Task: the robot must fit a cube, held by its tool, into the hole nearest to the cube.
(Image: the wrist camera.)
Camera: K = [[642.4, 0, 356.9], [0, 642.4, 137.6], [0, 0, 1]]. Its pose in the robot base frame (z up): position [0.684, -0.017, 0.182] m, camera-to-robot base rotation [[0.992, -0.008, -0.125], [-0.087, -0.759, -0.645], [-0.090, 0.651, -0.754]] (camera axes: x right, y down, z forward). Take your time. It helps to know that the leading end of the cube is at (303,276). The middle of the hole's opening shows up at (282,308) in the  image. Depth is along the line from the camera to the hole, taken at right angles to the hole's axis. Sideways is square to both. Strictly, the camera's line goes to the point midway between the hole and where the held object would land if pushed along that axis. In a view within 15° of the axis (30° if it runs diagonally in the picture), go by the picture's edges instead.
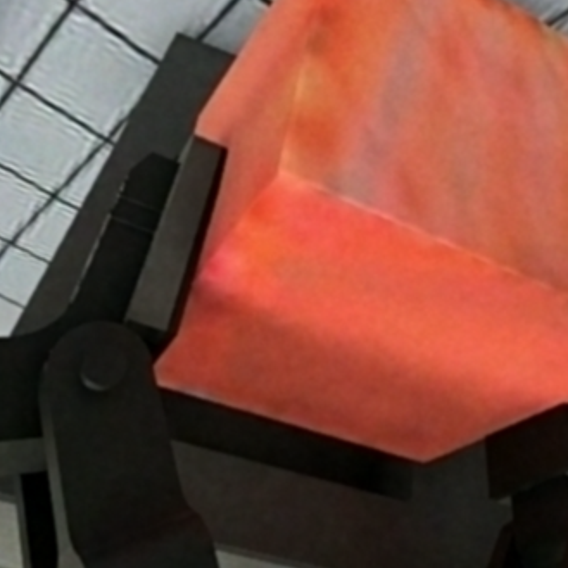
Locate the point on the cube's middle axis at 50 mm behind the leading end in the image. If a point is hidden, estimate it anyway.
(422,161)

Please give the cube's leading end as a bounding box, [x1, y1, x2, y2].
[107, 116, 427, 466]

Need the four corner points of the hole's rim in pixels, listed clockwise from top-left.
(177,155), (420,242), (417,504), (65,412)

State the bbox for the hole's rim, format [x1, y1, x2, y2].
[65, 155, 420, 504]

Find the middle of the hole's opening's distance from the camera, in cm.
16.5 cm

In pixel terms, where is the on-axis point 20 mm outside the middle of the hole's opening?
(311,264)

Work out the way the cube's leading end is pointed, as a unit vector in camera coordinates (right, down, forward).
[-0.51, 0.58, 0.64]

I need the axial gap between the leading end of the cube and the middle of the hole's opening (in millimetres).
10.8 mm

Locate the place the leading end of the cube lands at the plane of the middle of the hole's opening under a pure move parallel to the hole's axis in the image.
(288,299)

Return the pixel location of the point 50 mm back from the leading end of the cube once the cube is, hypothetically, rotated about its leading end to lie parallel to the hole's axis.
(394,137)

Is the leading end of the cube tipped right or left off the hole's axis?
left

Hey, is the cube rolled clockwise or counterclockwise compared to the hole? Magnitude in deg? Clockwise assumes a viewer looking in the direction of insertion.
counterclockwise, 2°

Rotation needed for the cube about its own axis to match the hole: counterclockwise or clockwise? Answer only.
clockwise

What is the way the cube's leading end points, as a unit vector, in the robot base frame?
[-0.59, -0.81, -0.06]

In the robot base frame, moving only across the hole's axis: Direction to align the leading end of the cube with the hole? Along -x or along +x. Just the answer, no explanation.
-x

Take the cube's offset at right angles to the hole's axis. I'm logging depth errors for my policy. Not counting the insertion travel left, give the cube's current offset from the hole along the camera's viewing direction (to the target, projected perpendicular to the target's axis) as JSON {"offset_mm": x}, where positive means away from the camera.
{"offset_mm": 3.3}

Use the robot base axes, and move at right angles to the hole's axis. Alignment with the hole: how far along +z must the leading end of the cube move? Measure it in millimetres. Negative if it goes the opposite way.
3.1

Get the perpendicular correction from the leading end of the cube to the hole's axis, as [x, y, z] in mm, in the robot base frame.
[-0.9, 0.5, 3.1]

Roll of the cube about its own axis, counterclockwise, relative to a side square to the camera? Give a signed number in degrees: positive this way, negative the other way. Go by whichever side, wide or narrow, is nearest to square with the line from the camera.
31
